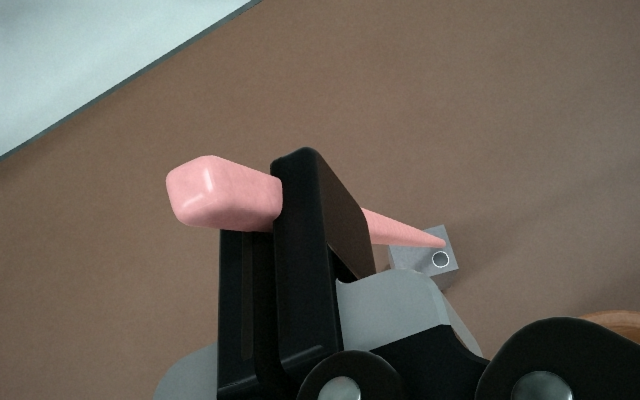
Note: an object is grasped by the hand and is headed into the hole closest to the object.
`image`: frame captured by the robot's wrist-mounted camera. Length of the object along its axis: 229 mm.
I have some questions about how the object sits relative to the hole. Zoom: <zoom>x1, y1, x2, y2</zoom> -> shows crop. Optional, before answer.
<zoom>390, 210, 490, 310</zoom>
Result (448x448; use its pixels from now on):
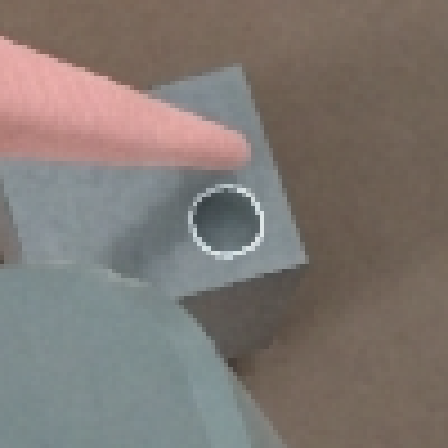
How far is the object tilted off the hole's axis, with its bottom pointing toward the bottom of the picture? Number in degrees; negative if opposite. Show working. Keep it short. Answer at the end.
Bottom at [234, 151]
50 mm back along its center line: [165, 136]
If it were straight, that would be at [268, 24]
The difference has a component of 102.0 px toward the bottom of the picture
At about 10.45 px/mm, that's 102.0 / 10.45 = 9.8 mm
Its top leans asin(9.8 / 50) = 11° that way, so its bottom points toward the top of the picture
Answer: -11
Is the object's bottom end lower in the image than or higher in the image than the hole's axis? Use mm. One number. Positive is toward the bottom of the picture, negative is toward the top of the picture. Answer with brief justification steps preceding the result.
Bottom at [234, 151], hole at [226, 220]
Gap along the axis ≈ 3.0 mm
Pushed straight in, it lands at [232, 157]
Its miss has a component of 63.1 px toward the top of the picture
Scale that way ≈ 8.75 px/mm
Offset = 63.1 / 8.75 = 7.2 mm
Answer: -7.2
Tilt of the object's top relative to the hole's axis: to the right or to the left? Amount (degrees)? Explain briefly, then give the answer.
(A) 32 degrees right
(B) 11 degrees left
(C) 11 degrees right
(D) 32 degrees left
Bottom at [234, 151]
50 mm back along its center line: [165, 136]
If it were straight, that would be at [268, 24]
The difference has a component of 109.3 px to the left
At about 11.0 px/mm, that's 109.3 / 11.0 = 9.9 mm
Its top leans asin(9.9 / 50) = 11° that way, so its bottom points to the right
Answer: B
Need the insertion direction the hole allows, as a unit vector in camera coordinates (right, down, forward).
[0.14, 0.31, 0.94]
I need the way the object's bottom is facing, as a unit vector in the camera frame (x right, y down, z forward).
[0.33, 0.10, 0.94]
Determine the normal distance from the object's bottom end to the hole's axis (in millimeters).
7.3
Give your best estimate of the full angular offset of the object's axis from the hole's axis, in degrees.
16
